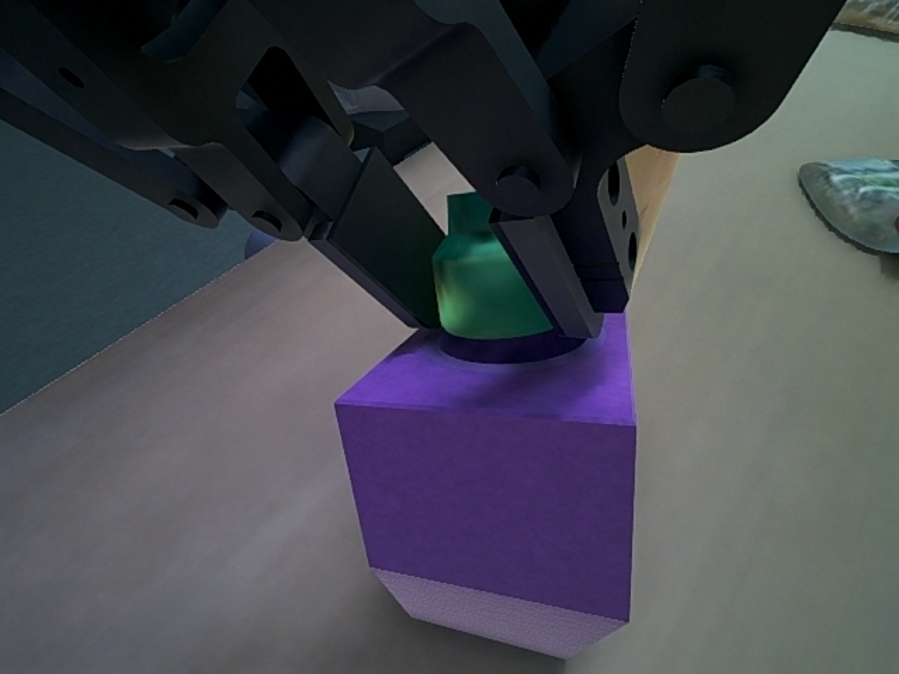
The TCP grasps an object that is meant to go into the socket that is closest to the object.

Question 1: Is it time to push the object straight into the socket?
Not yet. Tilt the object's tail end 3° right, pivoting on its leading end. Then guide it straight in.
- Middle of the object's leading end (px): (509, 315)
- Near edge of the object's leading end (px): (511, 338)
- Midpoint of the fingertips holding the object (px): (496, 280)
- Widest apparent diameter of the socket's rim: 151 px
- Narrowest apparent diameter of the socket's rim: 51 px
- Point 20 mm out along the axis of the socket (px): (505, 248)
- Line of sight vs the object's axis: 73°
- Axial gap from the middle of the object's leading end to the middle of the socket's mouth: 4.8 mm
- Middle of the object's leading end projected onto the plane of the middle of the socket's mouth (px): (511, 335)
